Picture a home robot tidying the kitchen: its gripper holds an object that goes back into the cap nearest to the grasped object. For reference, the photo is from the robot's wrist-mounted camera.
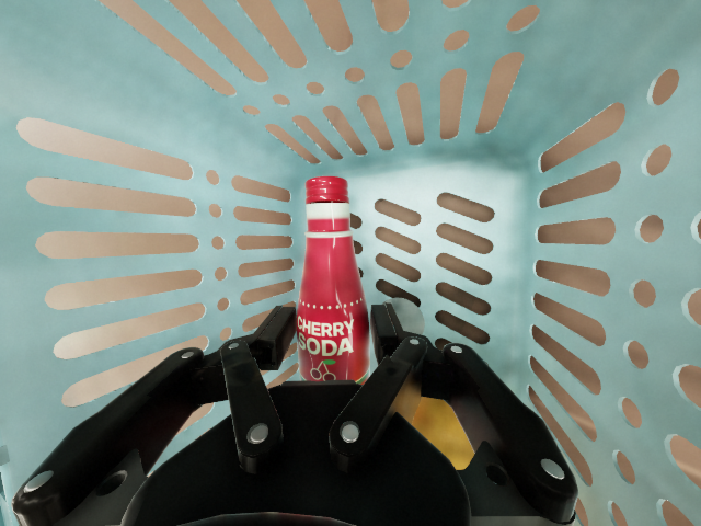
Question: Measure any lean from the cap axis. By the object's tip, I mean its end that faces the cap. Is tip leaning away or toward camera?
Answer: toward

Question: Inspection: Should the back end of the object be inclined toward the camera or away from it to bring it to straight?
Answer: The back end should be inclined 7° toward the camera.

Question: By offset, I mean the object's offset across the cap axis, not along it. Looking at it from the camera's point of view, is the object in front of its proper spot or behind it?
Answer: front
